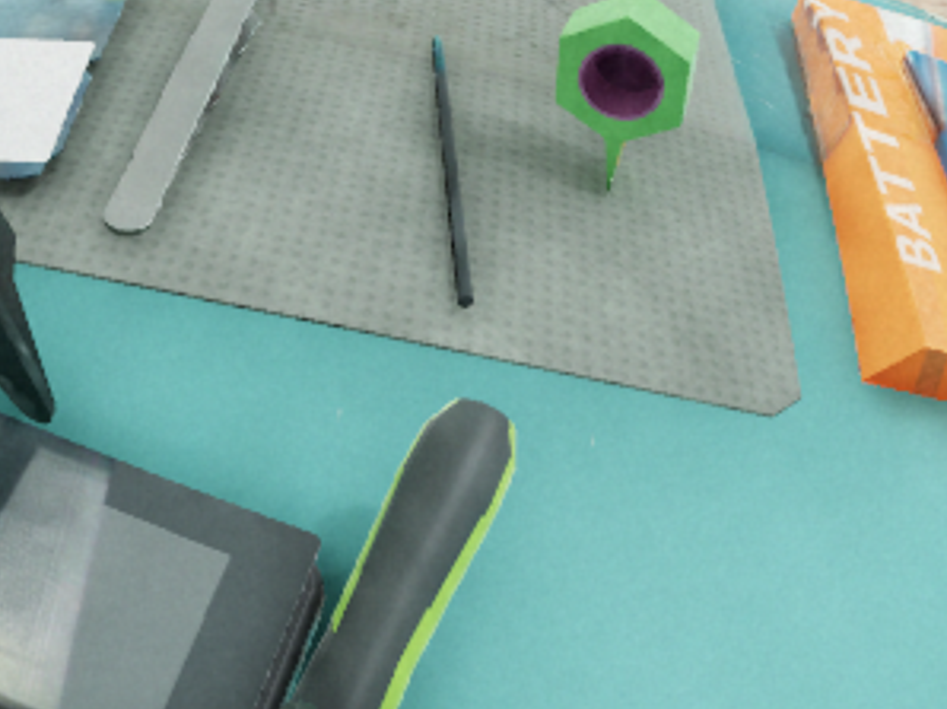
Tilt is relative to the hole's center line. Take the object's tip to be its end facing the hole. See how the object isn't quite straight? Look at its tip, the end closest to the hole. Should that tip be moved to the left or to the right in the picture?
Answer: Left
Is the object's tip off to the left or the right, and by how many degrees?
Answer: The right, 3°
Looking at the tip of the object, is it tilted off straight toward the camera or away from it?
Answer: Toward
